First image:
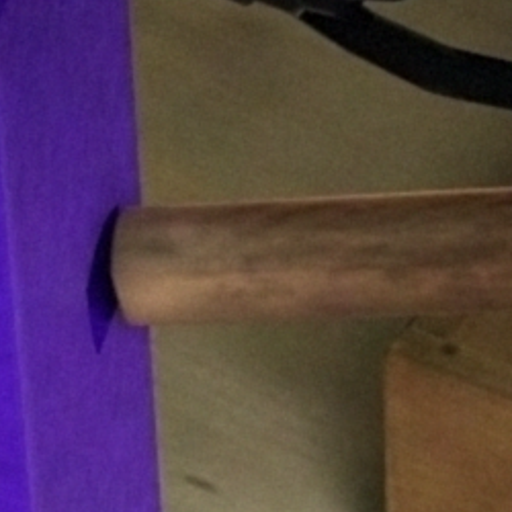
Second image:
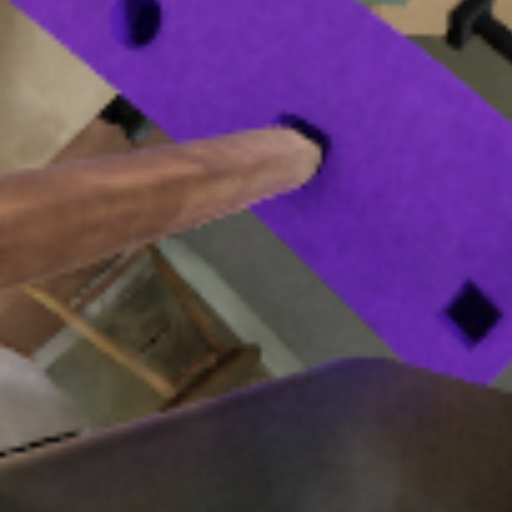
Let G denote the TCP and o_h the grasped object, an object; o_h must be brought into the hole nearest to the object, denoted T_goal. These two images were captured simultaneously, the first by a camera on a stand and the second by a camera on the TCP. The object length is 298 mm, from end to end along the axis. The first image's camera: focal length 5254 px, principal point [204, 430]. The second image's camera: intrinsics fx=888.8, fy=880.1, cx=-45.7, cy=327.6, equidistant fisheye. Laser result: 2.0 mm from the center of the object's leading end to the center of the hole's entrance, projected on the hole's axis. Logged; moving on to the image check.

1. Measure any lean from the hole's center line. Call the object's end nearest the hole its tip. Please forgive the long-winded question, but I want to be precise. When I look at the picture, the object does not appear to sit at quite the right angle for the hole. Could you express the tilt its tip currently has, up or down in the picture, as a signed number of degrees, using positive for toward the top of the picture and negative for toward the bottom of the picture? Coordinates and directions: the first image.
-9°
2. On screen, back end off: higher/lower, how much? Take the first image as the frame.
Higher, 9°
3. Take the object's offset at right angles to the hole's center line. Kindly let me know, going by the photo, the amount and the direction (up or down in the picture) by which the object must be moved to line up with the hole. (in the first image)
Down, 1.9 mm
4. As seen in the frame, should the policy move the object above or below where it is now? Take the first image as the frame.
Below
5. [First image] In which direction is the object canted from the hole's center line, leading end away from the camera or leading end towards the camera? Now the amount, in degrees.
Away, 1°
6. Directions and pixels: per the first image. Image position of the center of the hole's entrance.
[105, 279]
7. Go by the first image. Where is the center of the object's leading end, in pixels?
[121, 267]
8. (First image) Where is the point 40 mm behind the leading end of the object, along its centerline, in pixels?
[426, 258]
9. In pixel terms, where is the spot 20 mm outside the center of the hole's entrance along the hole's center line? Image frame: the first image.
[255, 299]
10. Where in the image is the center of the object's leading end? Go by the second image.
[292, 156]
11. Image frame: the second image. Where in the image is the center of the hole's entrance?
[293, 149]
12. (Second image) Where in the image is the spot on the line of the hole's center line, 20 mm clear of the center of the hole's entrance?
[262, 141]
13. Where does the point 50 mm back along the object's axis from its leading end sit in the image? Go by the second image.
[211, 174]
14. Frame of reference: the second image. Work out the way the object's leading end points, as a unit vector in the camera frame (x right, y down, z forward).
[0.64, -0.24, 0.73]
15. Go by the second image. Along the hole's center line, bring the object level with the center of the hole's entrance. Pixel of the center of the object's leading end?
[295, 157]
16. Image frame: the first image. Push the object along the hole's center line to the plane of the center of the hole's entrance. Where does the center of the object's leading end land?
[106, 265]
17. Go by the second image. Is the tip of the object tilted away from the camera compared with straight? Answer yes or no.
yes
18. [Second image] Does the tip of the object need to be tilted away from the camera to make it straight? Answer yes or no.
no
